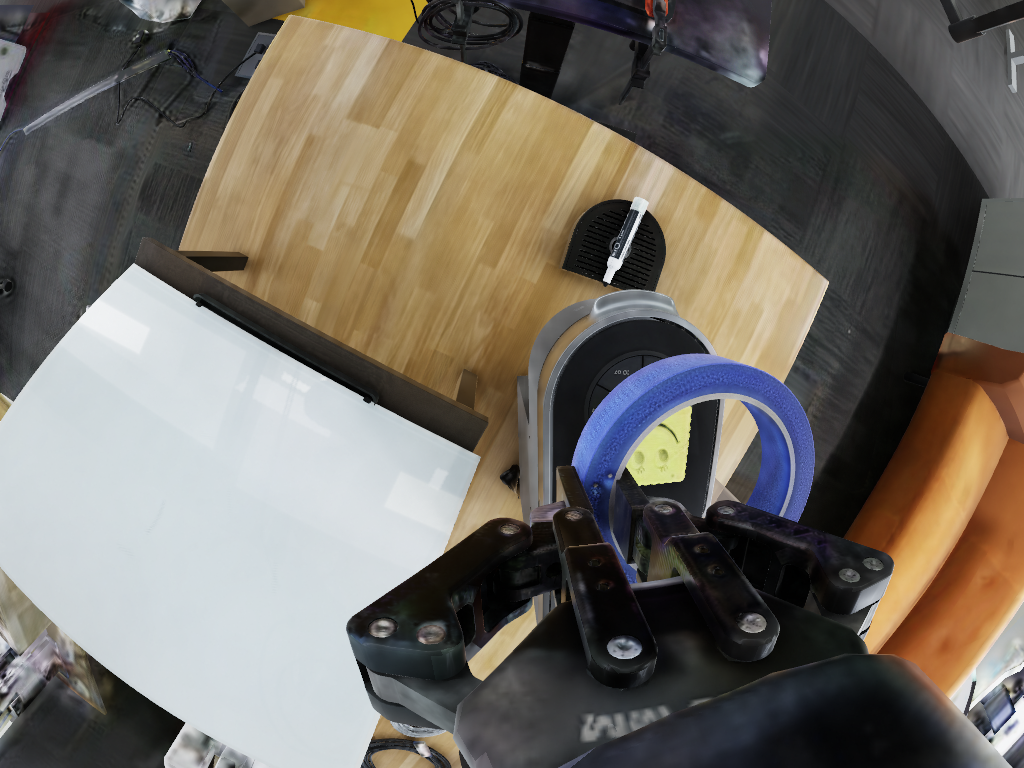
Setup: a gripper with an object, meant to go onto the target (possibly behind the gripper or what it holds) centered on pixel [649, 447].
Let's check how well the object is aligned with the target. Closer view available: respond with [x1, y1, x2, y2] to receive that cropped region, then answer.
[560, 300, 870, 610]
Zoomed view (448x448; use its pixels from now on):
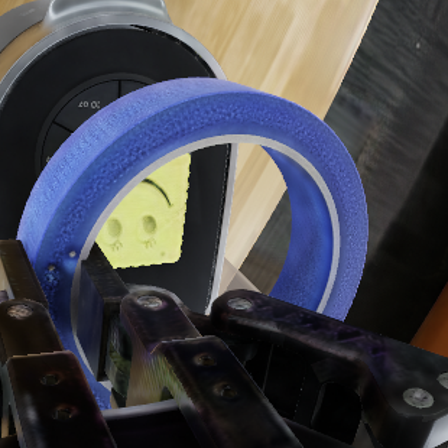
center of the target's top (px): [129, 213]
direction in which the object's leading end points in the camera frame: [-0.02, -0.20, 0.98]
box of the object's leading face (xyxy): [14, 77, 324, 393]
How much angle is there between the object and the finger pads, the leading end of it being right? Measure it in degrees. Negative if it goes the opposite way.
0
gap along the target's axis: 68.5 mm
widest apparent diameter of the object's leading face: 341 px
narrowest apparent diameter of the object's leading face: 282 px
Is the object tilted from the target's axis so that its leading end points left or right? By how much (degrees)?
right, 1 degree
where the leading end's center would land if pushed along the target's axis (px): [113, 176]
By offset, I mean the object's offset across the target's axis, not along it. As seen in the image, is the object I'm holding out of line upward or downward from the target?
upward
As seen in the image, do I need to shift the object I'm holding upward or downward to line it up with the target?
downward
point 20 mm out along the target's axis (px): [147, 233]
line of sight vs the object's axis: 33 degrees
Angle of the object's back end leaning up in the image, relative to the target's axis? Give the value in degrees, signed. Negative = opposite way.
3
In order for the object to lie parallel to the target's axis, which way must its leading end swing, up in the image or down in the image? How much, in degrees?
up, 3 degrees
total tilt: 3 degrees
